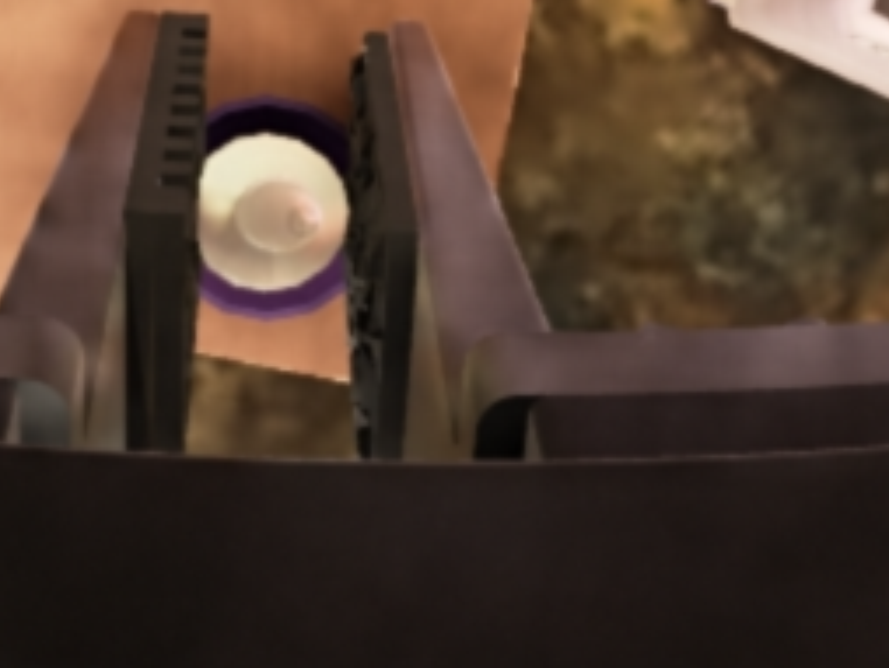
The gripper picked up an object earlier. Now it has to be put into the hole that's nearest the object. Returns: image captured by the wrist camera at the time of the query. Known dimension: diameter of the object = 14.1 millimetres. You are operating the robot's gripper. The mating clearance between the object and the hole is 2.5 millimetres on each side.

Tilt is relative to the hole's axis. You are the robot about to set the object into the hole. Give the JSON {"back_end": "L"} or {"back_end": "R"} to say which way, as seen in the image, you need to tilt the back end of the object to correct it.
{"back_end": "L"}

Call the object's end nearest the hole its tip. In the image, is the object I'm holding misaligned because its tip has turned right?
No

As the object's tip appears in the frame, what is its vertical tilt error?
Tip tilted down

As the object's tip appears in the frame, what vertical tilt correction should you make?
Tip tilted up

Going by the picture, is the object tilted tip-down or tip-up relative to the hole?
tip-down
